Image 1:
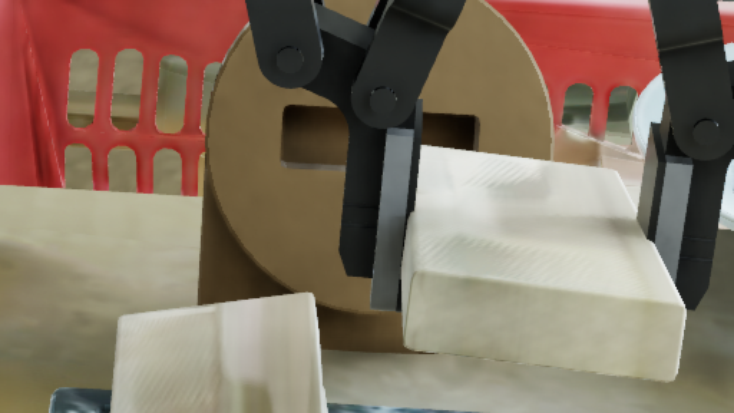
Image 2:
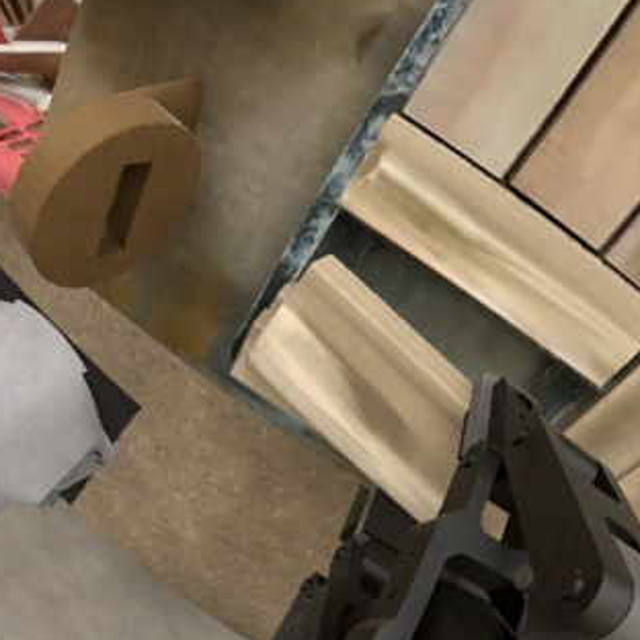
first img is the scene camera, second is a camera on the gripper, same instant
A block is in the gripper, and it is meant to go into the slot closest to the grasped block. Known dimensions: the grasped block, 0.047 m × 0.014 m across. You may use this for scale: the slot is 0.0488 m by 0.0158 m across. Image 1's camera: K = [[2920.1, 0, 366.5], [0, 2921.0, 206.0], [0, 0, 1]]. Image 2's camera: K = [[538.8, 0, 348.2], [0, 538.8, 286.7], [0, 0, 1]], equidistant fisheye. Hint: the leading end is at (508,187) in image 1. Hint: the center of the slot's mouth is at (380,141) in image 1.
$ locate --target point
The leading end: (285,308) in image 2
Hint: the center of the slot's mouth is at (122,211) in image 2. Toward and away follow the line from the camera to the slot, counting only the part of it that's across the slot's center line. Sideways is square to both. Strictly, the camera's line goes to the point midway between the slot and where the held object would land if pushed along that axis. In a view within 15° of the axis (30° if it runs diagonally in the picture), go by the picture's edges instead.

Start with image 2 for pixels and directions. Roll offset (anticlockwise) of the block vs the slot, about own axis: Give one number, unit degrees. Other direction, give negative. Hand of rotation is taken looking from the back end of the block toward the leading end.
-4
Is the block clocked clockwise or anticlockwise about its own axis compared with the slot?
clockwise
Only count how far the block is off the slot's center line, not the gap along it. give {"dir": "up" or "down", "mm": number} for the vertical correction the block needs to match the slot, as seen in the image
{"dir": "down", "mm": 18.9}
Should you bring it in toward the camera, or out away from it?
Out away from it
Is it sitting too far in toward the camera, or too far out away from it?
Too far in toward the camera
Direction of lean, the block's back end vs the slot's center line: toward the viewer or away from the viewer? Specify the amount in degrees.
4 deg away
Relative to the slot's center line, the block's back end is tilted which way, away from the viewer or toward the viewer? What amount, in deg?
4 deg away
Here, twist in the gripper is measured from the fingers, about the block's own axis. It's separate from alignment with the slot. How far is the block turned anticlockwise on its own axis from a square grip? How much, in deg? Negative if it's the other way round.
-2
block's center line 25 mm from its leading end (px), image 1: (513,206)
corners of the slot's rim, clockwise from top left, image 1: (283,104), (480,115), (476,179), (279,167)
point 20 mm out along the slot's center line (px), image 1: (383,149)
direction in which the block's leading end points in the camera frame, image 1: [0.01, -0.17, 0.99]
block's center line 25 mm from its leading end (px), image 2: (340,360)
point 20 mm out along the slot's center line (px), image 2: (149,241)
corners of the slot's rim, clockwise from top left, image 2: (122,165), (153,160), (123,250), (94,258)
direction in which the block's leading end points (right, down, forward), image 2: [-0.72, -0.67, 0.15]
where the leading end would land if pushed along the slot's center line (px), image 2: (141,162)
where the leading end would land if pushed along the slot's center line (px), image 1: (478,151)
